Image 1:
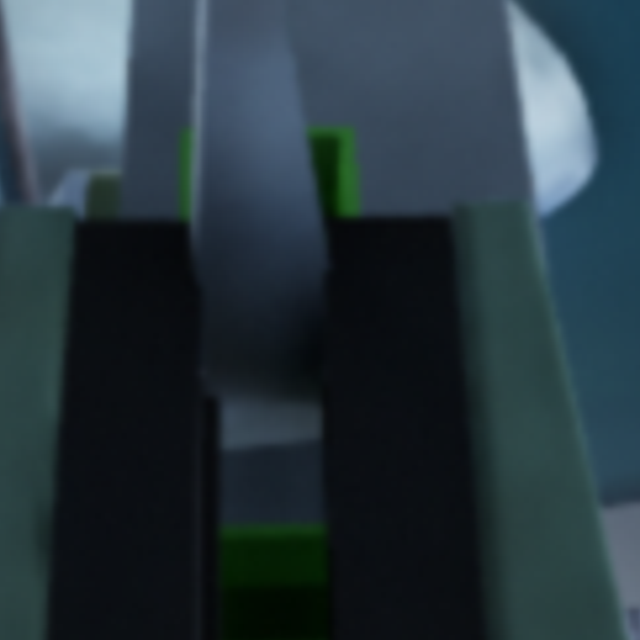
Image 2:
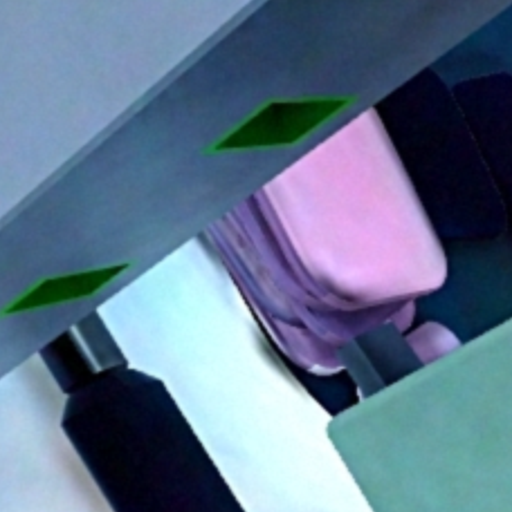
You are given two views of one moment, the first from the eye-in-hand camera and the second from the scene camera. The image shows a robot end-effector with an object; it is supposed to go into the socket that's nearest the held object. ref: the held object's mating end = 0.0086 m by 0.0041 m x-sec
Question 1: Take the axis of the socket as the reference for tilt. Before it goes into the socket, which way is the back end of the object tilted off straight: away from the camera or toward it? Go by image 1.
The back end is tilted 5.5° toward the camera.

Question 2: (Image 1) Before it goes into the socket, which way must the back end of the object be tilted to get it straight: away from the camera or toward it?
The back end must be tilted 5.5° away from the camera.

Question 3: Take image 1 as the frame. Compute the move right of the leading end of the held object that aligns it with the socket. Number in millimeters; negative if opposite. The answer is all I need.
+0.2

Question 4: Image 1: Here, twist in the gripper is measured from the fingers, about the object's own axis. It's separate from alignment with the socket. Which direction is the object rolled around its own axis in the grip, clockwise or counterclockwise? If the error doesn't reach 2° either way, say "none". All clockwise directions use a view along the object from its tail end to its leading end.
counterclockwise

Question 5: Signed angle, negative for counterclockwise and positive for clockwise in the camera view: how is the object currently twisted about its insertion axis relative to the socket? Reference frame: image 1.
-5.2°

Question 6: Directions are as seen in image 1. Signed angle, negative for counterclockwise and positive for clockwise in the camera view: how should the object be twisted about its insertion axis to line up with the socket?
5.2°

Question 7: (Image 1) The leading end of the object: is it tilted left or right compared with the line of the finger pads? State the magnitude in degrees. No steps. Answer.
right, 0.2°

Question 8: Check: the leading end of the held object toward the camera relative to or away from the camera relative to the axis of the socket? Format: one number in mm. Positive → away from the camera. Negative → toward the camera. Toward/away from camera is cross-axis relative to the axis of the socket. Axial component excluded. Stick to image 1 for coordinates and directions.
+4.8
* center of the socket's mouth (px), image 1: (279, 589)
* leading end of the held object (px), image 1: (273, 420)
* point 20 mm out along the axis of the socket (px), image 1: (277, 502)
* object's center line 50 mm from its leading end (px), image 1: (245, 49)
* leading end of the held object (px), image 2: (363, 336)
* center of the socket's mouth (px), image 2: (282, 124)
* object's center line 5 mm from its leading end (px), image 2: (387, 371)
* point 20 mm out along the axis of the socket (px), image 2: (372, 285)
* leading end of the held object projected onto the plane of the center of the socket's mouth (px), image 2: (256, 145)
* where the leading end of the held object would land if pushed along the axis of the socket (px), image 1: (276, 538)

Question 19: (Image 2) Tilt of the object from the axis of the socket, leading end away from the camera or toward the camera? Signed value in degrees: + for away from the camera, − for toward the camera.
+2.3

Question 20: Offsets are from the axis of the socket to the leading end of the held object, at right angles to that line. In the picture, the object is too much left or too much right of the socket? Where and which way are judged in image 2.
Too much left

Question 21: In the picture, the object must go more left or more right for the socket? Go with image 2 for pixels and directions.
More right
